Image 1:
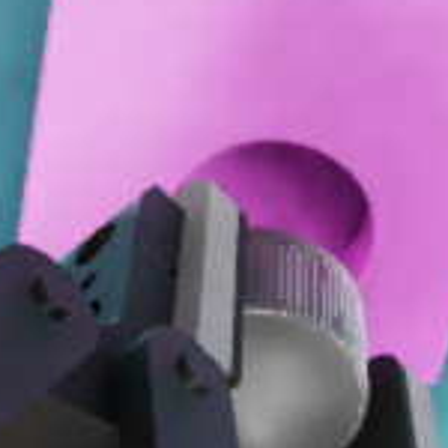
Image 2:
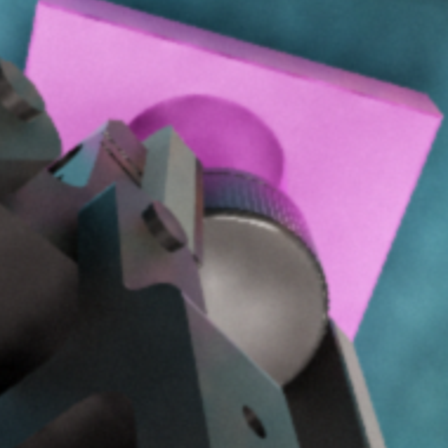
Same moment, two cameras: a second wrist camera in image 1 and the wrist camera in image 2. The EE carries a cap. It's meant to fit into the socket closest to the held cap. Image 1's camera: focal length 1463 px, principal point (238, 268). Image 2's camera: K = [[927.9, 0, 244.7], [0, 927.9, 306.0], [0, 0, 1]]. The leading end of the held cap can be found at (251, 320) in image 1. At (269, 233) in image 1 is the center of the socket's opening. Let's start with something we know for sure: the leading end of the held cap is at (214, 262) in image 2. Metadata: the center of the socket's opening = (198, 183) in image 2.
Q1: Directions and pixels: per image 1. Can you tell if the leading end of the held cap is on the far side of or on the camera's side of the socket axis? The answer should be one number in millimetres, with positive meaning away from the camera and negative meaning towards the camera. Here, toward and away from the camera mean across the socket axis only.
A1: -2.3
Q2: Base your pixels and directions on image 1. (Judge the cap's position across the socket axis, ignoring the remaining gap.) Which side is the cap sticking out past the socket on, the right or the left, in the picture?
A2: left
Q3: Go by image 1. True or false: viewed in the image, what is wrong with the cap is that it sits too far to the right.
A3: False
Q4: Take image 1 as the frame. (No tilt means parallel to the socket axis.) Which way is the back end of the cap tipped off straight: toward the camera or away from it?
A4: The back end is tipped away from the camera.
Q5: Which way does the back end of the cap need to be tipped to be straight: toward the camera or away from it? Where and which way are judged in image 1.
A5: The back end needs to be tipped toward the camera.
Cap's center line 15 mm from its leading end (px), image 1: (247, 392)
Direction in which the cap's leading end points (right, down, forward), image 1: [0.03, -0.57, 0.82]
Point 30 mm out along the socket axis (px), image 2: (197, 259)
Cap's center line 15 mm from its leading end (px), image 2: (219, 308)
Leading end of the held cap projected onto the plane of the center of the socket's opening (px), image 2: (213, 197)
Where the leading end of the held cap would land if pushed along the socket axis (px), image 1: (251, 220)
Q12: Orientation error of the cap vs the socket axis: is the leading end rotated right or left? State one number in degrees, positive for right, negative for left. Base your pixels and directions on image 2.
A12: -2
